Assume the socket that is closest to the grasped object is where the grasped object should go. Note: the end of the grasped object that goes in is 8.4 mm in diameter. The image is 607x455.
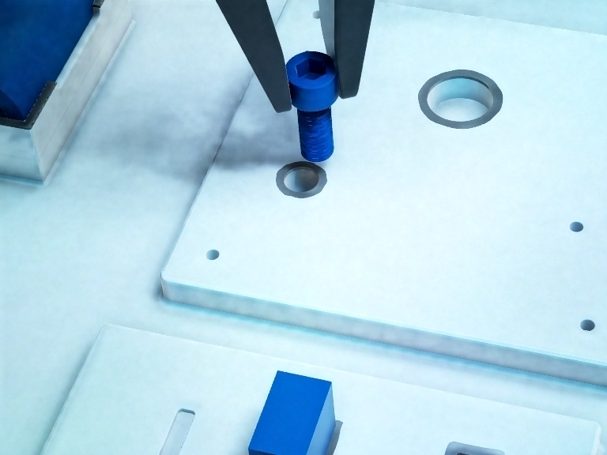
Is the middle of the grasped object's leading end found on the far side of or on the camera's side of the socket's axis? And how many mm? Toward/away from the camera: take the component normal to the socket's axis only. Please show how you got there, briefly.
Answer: Bottom at [317, 151], socket at [301, 179]
Gap along the axis ≈ 5.3 mm
Pushed straight in, it lands at [318, 166]
Its miss has a component of 11.5 px away from the camera
Scale that way ≈ 2.87 px/mm
Offset = 11.5 / 2.87 = 4.0 mm
Final answer: Far side, 4.0 mm
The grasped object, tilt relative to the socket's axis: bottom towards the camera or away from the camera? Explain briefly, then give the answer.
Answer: If it were straight, the grasped object would be seen about 45° from end-on
It's seen about 42° from end-on
Its tail end leans 45 - 42 = 3° towards the camera, so its bottom points away from the camera
Final answer: Away
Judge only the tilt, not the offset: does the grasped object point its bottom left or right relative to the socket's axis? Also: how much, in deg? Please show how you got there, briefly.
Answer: Bottom at [317, 151]
20 mm back along its center line: [312, 95]
If it were straight, that would be at [313, 92]
The difference has a component of 0.4 px left
At about 4.18 px/mm, that's 0.4 / 4.18 = 0.1 mm
Its tail end leans asin(0.1 / 20) = 0° that way
Final answer: 0°
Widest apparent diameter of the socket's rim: 35 px
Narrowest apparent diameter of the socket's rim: 25 px
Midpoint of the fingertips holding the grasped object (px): [317, 98]
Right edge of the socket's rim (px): [319, 177]
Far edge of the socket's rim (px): [300, 166]
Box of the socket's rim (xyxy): [283, 166, 319, 192]
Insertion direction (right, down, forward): [0.06, 0.67, 0.74]
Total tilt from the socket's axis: 3°
